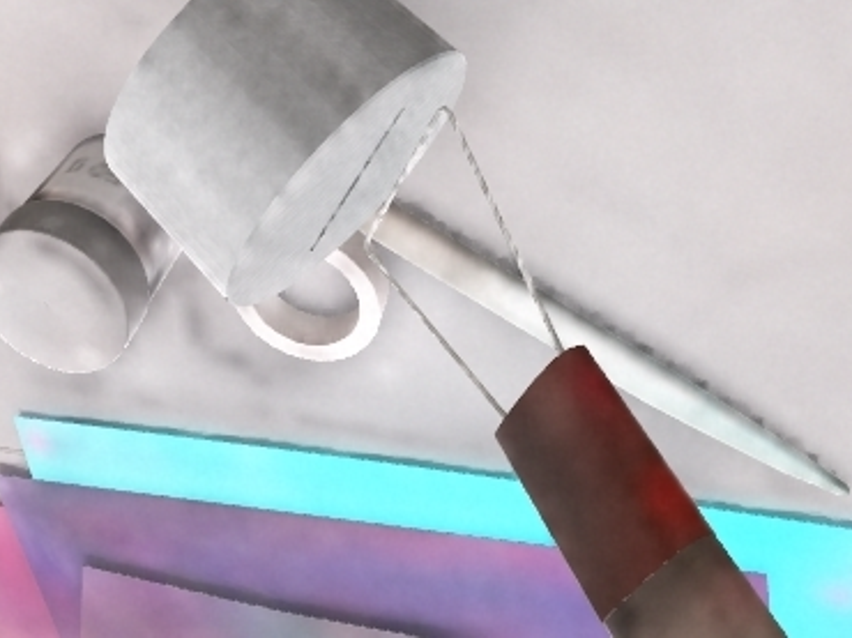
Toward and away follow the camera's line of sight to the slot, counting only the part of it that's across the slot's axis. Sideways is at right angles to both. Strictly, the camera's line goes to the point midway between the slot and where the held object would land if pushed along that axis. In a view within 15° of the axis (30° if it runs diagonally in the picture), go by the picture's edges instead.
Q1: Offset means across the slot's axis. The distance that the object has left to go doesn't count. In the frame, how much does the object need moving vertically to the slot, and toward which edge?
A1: 7.6 mm, toward the bottom edge

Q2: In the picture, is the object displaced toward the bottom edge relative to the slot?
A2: No

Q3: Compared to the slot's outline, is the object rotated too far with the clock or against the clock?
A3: against

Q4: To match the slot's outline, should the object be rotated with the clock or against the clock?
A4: with

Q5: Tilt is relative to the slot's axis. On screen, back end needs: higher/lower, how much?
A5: Higher, 13.1°

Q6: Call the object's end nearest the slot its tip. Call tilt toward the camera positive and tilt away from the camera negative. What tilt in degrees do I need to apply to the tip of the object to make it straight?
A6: +18.8°

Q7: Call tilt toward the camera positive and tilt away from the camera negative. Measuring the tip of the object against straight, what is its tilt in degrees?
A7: -18.8°

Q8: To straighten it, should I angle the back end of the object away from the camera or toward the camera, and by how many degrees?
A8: Away from the camera, 18.8 degrees
